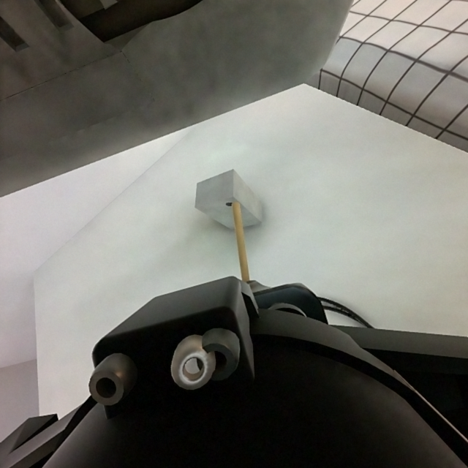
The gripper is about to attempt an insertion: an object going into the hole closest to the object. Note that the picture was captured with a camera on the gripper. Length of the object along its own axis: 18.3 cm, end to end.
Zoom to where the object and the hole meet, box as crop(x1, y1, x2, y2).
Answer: crop(190, 160, 290, 260)
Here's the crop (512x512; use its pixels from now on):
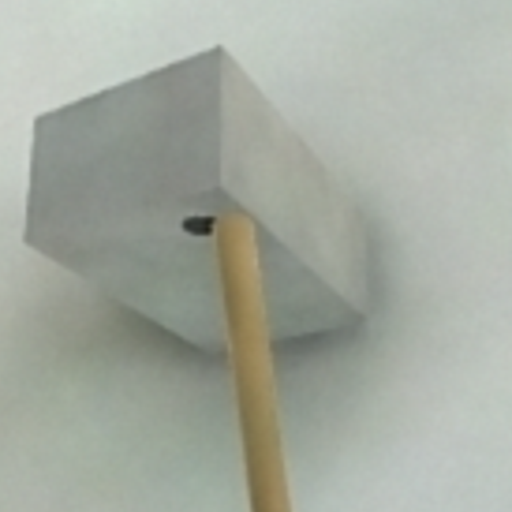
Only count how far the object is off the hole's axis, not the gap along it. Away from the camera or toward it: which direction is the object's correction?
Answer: Away from the camera.
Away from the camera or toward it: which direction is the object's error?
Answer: Toward the camera.
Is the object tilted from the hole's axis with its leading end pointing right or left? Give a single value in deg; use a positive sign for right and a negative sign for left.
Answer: -6.8
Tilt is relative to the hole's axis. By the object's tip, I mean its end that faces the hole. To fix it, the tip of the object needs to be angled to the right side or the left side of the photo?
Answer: It needs to be angled to the right side.
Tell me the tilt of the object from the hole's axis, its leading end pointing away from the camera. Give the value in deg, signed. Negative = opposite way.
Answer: 1.0
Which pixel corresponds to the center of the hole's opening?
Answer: (201, 225)
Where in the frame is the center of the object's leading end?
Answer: (232, 224)
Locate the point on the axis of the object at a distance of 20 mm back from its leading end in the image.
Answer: (246, 333)
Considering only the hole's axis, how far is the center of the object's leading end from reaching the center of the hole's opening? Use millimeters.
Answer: 6.9 mm
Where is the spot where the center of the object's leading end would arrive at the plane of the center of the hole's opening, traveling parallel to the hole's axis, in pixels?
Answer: (232, 188)
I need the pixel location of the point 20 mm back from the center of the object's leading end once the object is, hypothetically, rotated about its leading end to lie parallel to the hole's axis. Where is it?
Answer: (232, 334)
